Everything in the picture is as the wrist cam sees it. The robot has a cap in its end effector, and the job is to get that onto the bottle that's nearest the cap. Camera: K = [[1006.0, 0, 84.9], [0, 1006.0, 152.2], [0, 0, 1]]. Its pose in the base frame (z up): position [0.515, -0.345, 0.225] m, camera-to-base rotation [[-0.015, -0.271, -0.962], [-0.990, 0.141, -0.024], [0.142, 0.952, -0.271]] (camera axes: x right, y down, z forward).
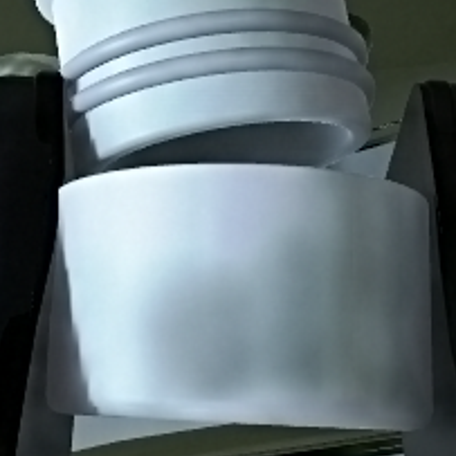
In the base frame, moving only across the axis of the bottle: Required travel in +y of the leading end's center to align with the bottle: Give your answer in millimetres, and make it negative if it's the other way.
-0.4

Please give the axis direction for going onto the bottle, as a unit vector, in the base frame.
[0.00, 0.00, -1.00]

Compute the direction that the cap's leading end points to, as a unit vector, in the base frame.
[0.02, -0.19, -0.98]

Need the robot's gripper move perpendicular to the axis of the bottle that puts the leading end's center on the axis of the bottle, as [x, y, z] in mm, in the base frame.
[-4.2, -0.4, 0.0]

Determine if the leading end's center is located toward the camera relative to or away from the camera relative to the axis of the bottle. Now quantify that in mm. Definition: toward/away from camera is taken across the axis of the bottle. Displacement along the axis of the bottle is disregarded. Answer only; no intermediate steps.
Toward, 4.3 mm

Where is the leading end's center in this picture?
(234, 206)

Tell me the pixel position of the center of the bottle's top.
(223, 165)

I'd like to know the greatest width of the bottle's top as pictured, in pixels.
300 px

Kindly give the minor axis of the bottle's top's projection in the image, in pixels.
72 px

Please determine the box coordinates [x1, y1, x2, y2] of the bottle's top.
[78, 115, 373, 204]

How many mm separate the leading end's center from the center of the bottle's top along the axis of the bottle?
4.6 mm

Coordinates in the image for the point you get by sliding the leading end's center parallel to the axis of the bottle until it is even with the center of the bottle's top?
(224, 152)
